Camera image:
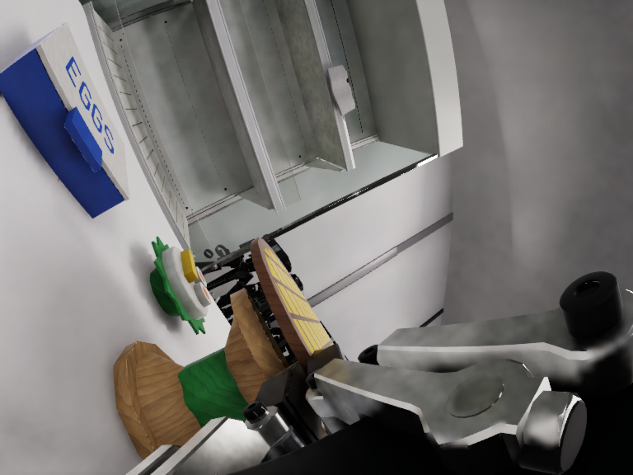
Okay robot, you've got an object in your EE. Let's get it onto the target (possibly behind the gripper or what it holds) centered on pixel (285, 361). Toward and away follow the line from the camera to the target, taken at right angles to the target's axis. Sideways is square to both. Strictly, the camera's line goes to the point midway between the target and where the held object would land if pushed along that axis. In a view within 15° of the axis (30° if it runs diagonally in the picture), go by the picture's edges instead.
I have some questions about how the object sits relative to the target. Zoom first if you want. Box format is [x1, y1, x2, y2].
[90, 100, 460, 470]
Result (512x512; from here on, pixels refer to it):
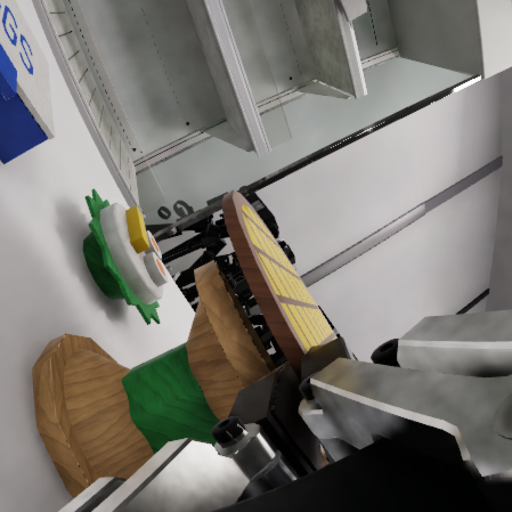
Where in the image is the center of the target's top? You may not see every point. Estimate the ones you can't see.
[270, 362]
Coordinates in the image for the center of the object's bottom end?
[317, 346]
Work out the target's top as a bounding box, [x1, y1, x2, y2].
[215, 261, 329, 460]
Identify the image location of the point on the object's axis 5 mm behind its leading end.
[327, 341]
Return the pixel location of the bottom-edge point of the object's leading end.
[404, 484]
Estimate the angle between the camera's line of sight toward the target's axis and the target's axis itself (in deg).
88°
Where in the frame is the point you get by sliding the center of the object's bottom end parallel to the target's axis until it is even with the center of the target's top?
[275, 369]
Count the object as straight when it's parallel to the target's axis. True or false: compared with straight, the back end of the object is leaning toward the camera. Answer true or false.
true
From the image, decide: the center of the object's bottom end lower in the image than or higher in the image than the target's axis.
Lower
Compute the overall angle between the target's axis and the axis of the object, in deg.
11°
